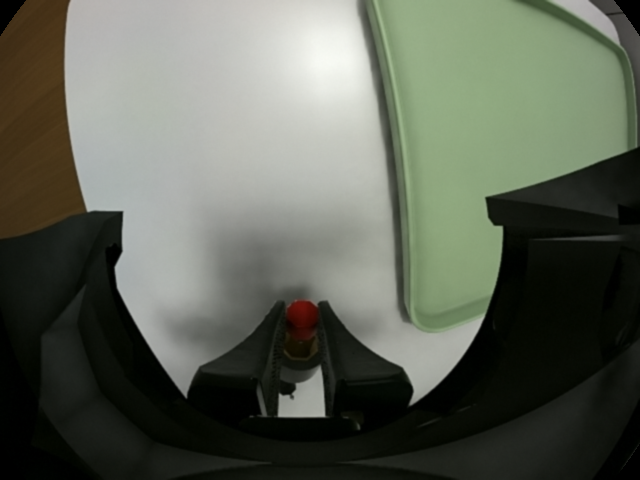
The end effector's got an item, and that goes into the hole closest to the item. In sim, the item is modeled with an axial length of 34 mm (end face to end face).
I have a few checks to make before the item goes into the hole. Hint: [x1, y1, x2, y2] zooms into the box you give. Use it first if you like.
[240, 290, 340, 390]
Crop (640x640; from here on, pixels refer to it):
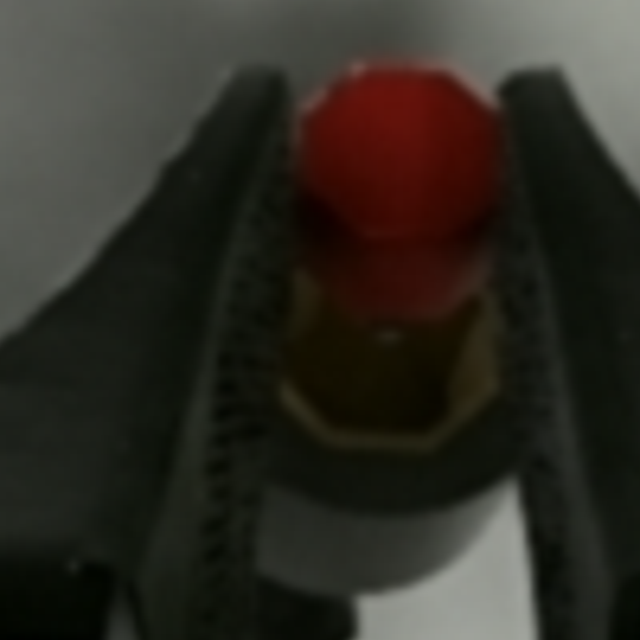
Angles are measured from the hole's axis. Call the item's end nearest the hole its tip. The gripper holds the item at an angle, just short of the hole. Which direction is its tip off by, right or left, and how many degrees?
Right, 6 degrees
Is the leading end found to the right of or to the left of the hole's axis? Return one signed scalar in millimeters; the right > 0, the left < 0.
+0.6
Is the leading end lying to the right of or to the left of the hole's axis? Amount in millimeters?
Right, 0.6 mm
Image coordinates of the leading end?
(387, 332)
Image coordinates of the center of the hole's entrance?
(379, 334)
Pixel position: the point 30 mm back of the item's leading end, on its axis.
(403, 175)
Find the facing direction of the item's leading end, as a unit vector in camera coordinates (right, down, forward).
[-0.10, 0.74, 0.67]
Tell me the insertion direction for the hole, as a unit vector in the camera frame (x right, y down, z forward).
[-0.20, 0.72, 0.66]
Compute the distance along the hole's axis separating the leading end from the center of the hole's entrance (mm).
2.4 mm
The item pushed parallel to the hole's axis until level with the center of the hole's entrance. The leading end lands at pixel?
(383, 342)
